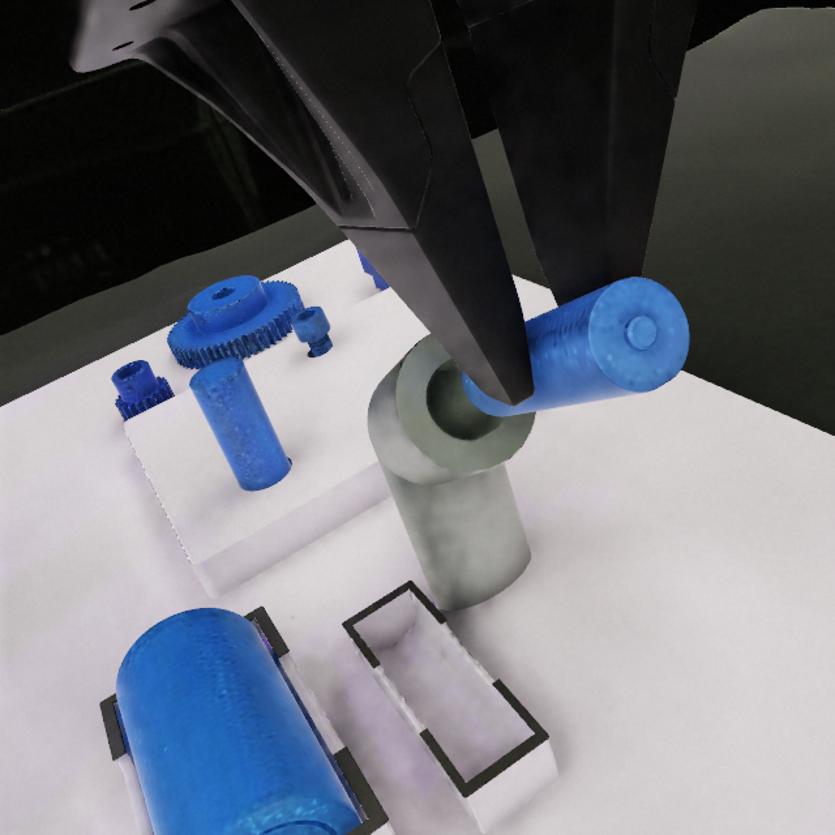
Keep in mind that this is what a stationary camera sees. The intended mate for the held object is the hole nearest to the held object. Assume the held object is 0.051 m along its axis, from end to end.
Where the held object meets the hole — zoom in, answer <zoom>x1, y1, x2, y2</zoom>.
<zoom>380, 210, 650, 480</zoom>
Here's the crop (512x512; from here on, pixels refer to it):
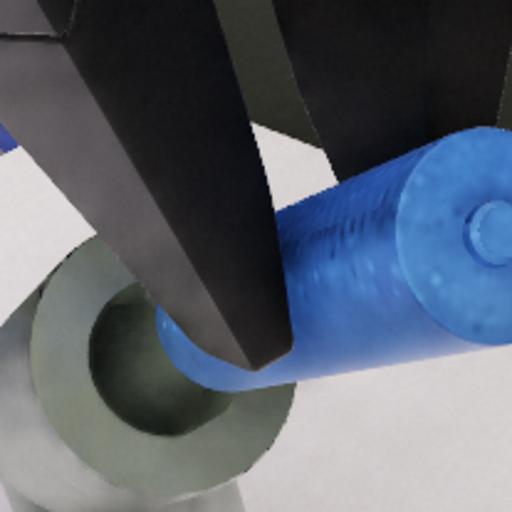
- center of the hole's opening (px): [166, 355]
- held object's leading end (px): [225, 316]
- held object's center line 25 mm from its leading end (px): [336, 282]
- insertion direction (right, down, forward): [-0.23, 0.16, 0.96]
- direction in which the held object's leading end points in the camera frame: [-0.27, 0.06, 0.96]
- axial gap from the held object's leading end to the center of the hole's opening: 4 mm
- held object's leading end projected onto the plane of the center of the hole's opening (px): [211, 324]
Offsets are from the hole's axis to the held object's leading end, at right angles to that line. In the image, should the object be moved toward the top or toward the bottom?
Bottom
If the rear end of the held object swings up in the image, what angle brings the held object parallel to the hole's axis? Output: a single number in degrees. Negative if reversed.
5
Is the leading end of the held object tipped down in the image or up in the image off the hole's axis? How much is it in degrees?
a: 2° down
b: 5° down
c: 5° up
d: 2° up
c
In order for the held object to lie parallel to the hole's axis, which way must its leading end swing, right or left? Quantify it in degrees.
2° right
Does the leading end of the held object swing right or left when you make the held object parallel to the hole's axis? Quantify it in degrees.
2° right
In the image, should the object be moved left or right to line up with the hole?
Left
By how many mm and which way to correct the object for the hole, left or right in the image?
5 mm left
